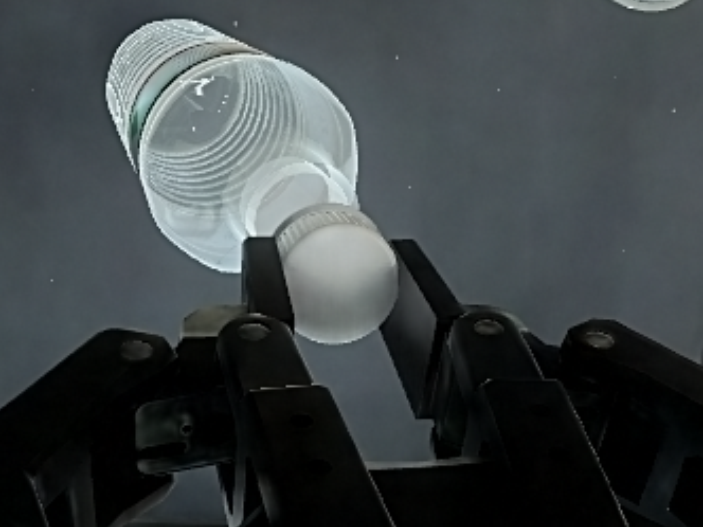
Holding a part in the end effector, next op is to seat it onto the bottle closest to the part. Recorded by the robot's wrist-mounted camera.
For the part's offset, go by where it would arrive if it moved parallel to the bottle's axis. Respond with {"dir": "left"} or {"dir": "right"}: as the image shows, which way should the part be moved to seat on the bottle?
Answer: {"dir": "left"}

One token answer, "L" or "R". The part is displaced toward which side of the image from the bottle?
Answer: R

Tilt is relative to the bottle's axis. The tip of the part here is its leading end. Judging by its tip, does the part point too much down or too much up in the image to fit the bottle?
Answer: down

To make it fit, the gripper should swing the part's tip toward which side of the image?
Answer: Left

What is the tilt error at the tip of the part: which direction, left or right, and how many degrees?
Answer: Right, 8°

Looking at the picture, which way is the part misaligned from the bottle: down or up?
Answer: Down

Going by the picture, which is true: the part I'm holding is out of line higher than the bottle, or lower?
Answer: lower
